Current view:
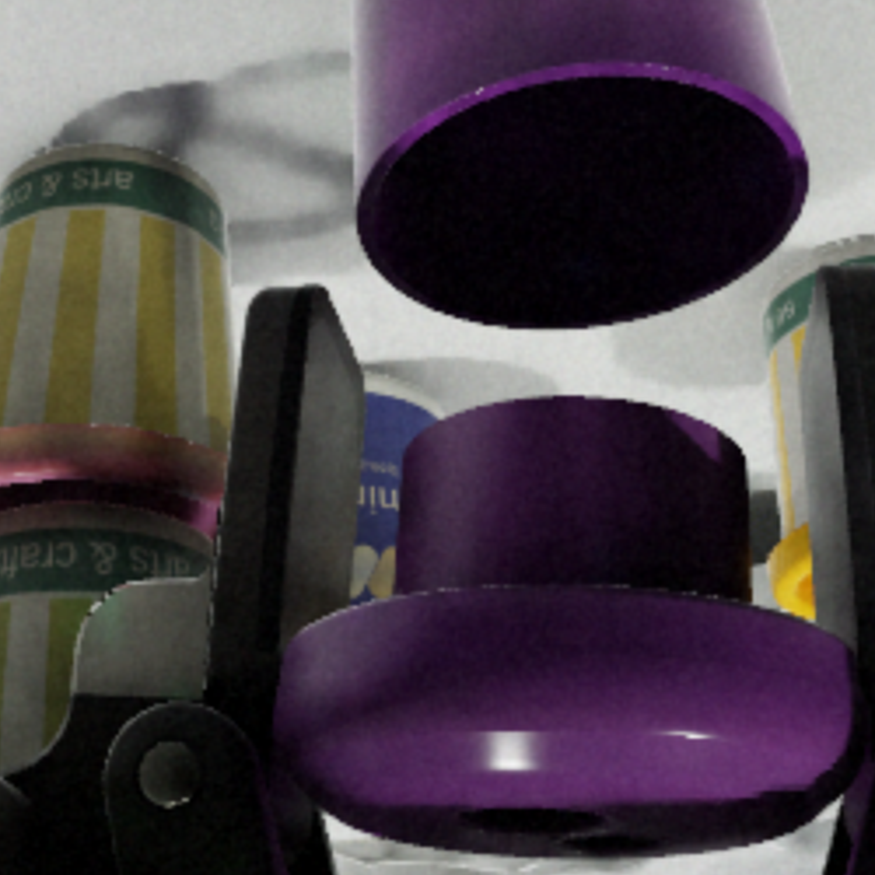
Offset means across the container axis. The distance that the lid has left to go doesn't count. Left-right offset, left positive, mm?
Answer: 3.8 mm
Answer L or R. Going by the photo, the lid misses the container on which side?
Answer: L
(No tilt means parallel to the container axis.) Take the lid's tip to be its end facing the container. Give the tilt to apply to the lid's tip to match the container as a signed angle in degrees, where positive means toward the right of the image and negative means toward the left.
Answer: -7°
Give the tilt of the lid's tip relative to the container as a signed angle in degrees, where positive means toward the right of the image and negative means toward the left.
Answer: +7°
